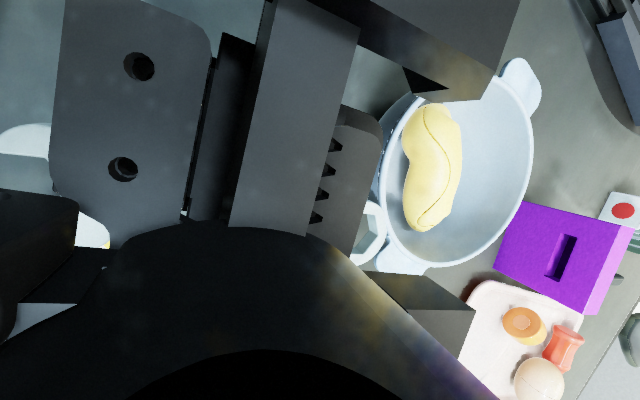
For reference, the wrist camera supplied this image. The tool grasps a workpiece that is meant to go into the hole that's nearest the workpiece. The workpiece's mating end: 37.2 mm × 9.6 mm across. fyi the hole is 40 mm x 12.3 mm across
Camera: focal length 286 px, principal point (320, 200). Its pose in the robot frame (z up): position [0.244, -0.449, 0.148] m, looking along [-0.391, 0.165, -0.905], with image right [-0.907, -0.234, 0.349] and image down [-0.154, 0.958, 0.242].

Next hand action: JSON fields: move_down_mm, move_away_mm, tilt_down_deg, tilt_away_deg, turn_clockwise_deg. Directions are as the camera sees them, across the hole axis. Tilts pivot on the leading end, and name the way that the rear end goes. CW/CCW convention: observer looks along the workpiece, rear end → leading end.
{"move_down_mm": -0.5, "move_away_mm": -1.5, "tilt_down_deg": -1, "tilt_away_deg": 7, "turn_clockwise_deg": -1}
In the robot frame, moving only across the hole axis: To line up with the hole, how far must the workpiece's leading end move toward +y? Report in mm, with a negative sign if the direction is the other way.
-0.9
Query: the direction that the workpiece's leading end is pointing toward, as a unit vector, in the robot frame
[-0.99, 0.02, -0.11]
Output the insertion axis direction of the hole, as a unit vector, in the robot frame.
[-1.00, 0.00, 0.00]
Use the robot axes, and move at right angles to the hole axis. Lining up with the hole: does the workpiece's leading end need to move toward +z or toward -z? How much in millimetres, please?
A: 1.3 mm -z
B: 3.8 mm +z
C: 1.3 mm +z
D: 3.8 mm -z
C
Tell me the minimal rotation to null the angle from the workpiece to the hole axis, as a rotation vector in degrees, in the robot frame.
[0, 6, 1]
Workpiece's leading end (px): (380, 234)
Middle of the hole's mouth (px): (560, 257)
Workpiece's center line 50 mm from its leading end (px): (307, 226)
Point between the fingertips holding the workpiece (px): (210, 216)
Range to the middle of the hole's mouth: 31.6 cm
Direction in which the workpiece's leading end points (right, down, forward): [0.86, 0.15, 0.49]
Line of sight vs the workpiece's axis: 47.6°
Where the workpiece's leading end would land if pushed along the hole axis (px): (557, 257)
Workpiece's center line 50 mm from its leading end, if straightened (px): (302, 224)
